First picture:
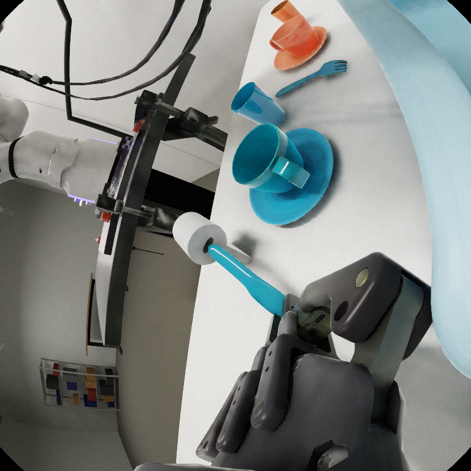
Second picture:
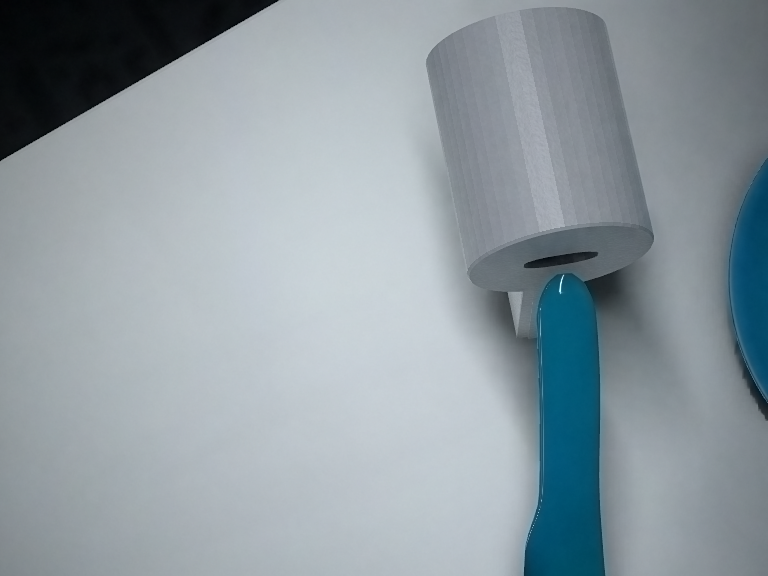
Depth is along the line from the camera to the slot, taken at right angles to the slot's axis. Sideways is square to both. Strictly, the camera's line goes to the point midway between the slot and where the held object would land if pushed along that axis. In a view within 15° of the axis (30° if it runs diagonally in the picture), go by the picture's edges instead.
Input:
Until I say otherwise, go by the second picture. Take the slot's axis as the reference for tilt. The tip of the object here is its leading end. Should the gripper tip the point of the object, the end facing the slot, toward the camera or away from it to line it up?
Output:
Away from it

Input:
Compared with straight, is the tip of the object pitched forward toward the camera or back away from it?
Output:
The tip is pitched forward toward the camera.

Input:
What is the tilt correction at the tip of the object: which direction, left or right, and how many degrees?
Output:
Left, 11°

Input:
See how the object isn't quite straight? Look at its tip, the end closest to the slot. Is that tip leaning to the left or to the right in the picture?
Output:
Right
